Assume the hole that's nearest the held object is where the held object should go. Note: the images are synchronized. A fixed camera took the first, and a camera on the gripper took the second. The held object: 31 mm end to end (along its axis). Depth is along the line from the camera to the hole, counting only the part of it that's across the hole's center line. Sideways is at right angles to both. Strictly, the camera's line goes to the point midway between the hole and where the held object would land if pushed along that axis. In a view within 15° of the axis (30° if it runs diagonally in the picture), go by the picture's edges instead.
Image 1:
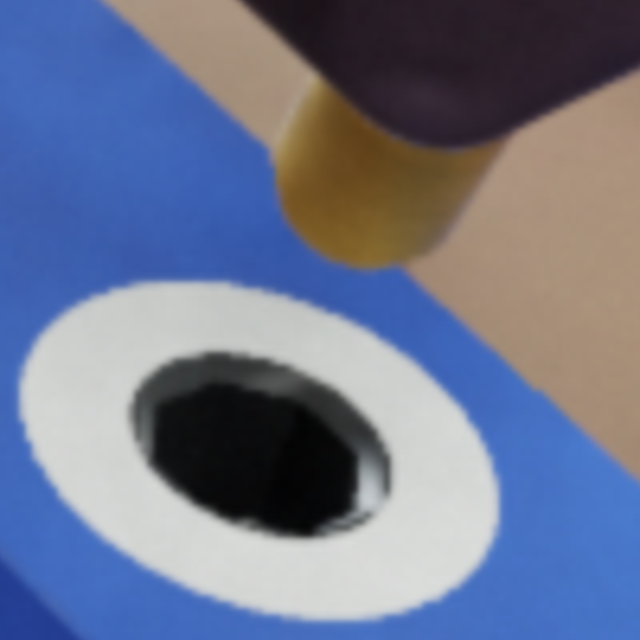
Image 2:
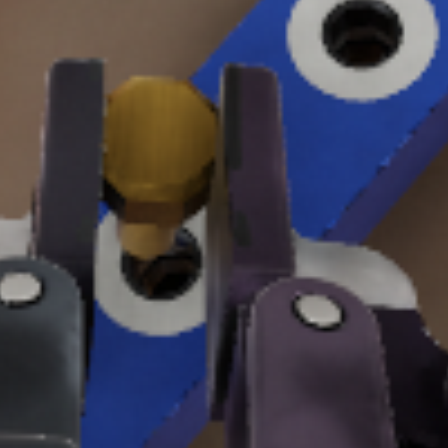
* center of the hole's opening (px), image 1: [263, 443]
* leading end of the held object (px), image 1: [347, 211]
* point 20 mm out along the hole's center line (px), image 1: [407, 67]
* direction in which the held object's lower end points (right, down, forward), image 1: [-0.33, 0.54, 0.77]
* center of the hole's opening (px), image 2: [160, 260]
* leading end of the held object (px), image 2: [145, 235]
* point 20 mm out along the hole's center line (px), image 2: [139, 217]
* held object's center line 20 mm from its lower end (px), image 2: [153, 172]
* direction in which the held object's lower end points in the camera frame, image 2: [0.02, 0.47, 0.88]
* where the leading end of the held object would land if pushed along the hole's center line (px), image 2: [158, 261]
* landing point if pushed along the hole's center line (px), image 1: [260, 437]

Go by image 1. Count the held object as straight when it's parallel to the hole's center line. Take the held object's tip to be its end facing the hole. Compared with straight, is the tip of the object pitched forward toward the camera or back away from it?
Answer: The tip is pitched back away from the camera.

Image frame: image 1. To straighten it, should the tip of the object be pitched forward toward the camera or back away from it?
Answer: The tip should be pitched forward toward the camera.

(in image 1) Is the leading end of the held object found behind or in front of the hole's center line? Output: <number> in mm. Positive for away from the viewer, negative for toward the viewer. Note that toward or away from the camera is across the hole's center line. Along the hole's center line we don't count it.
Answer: 0.3
